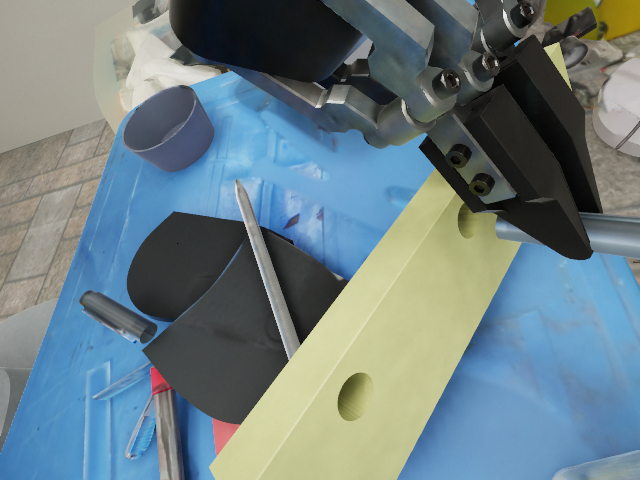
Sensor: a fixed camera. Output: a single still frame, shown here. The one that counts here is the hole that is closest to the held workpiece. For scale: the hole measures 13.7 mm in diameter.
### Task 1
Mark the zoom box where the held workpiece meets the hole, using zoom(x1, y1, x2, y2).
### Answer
zoom(400, 90, 640, 330)
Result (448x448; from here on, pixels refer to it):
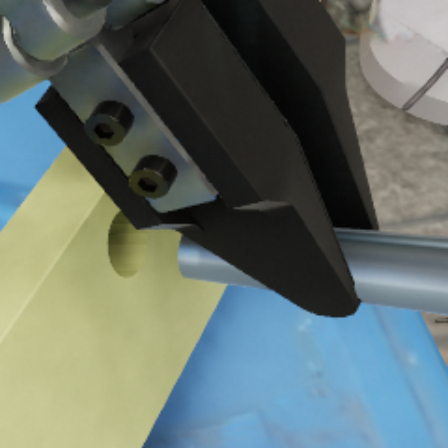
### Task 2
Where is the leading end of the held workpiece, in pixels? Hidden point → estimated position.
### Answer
(191, 248)
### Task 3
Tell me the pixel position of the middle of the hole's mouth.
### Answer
(128, 242)
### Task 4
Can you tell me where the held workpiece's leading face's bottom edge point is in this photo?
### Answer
(187, 278)
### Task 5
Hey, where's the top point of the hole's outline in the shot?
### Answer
(128, 207)
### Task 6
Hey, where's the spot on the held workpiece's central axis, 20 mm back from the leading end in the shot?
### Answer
(318, 261)
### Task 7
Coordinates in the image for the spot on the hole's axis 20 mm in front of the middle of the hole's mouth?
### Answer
(235, 242)
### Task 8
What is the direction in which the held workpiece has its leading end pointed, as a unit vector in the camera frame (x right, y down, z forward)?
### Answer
[-0.65, -0.15, 0.75]
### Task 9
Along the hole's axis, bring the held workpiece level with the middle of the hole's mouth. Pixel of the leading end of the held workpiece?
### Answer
(139, 247)
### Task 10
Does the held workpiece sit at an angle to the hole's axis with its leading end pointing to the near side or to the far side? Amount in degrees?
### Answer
near side, 6 degrees
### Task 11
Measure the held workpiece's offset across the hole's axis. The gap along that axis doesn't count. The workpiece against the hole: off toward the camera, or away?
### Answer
away
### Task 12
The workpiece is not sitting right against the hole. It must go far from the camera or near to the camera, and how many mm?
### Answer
Near to the camera, by 4.0 mm.
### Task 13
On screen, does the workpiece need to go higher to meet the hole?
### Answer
Yes
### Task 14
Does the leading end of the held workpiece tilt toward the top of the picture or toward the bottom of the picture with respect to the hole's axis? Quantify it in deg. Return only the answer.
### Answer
up, 6 degrees
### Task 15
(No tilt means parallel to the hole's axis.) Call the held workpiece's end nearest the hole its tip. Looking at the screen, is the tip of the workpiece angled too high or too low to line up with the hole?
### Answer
Too high
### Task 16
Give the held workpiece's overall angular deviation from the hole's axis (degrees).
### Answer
9 degrees
